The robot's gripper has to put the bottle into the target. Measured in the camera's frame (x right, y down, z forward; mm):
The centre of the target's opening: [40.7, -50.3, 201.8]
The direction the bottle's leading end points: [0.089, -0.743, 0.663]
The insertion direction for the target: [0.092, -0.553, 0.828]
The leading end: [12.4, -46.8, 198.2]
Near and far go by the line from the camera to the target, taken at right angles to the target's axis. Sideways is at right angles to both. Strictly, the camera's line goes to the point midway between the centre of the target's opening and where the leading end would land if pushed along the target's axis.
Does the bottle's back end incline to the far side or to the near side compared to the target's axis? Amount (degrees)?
14° to the far side
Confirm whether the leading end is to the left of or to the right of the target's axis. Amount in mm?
27.6 mm left
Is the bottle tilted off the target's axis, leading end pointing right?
yes
